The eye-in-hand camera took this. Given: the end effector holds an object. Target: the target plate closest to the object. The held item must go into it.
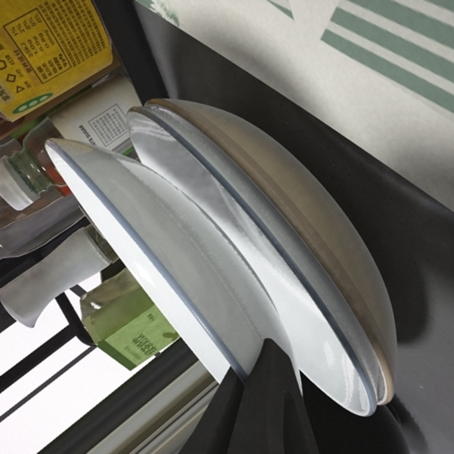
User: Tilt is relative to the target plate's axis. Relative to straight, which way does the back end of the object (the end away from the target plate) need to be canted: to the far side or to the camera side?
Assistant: Far side
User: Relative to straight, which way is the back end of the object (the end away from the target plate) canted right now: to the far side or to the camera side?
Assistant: Camera side
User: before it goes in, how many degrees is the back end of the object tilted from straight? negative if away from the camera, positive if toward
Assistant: +5°
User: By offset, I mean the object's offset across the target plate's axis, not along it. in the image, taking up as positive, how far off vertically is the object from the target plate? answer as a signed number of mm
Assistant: +7.5 mm
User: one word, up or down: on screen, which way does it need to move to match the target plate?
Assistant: down
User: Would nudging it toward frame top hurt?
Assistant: Yes
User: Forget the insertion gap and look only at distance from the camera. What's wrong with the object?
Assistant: Too close to the camera.
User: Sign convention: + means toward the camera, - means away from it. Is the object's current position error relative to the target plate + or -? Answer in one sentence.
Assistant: The error is +.
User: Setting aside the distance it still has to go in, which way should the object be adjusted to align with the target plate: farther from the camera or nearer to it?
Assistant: Farther
